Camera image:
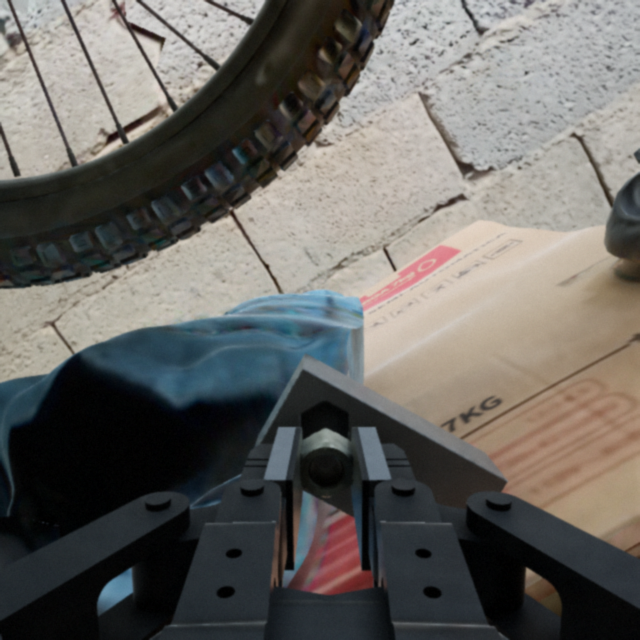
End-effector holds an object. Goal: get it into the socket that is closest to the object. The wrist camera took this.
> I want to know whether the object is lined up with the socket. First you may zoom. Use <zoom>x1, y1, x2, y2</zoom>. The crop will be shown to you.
<zoom>240, 320, 410, 490</zoom>
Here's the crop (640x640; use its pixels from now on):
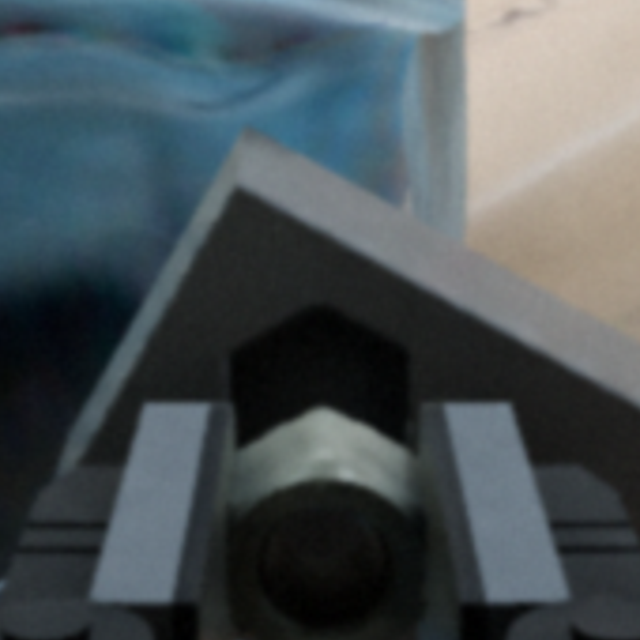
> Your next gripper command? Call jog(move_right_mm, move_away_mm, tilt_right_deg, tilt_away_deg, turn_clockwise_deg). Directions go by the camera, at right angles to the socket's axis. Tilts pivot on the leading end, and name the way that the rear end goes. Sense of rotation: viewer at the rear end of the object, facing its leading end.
jog(-0.2, 1.9, 0, -4, 0)
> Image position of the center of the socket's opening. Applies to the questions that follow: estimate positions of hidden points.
(318, 405)
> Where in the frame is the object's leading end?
(323, 503)
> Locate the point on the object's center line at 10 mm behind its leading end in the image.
(324, 565)
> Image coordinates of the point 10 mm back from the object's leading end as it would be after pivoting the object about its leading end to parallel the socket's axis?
(324, 555)
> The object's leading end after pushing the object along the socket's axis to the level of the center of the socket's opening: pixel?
(320, 386)
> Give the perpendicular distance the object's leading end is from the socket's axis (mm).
2 mm
